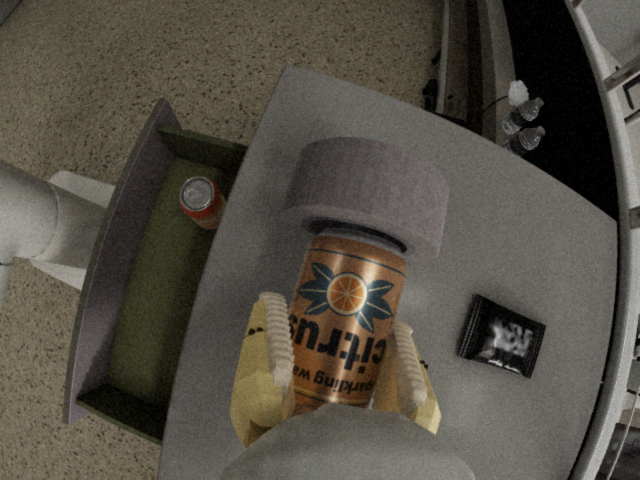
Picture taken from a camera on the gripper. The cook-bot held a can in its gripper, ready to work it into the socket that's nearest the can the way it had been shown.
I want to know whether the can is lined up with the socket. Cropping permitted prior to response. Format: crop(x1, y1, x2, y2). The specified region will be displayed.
crop(200, 160, 510, 470)
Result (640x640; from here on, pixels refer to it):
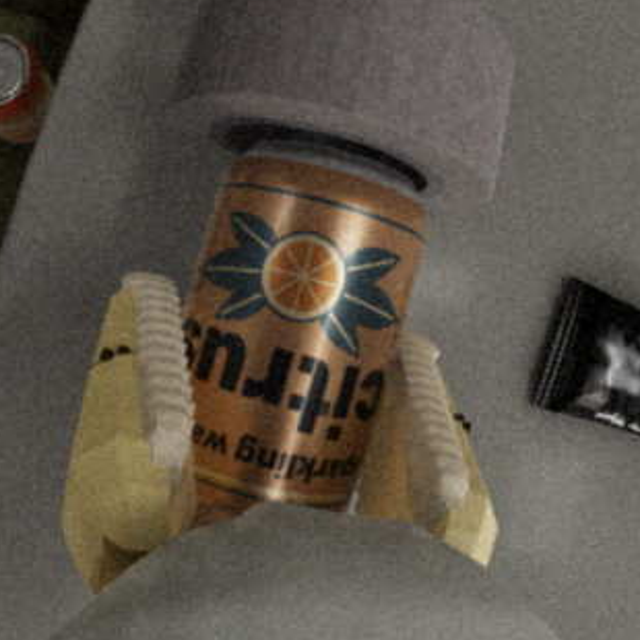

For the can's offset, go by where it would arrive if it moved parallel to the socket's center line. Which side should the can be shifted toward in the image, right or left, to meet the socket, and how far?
Left, 3.2 mm

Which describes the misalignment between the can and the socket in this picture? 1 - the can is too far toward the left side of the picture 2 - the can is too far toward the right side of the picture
2

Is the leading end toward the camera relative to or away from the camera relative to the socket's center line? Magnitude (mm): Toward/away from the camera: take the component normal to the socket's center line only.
Hard to tell from this view: probably between 9.0 mm toward and 3.0 mm away. A closer look or another angle would help.
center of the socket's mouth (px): (325, 163)
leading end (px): (334, 169)
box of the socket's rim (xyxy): [226, 124, 427, 194]
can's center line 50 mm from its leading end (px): (291, 326)
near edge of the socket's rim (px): (331, 134)
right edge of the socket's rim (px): (425, 188)
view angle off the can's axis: 77°
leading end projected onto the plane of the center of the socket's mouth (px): (335, 162)
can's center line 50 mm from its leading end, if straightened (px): (292, 326)
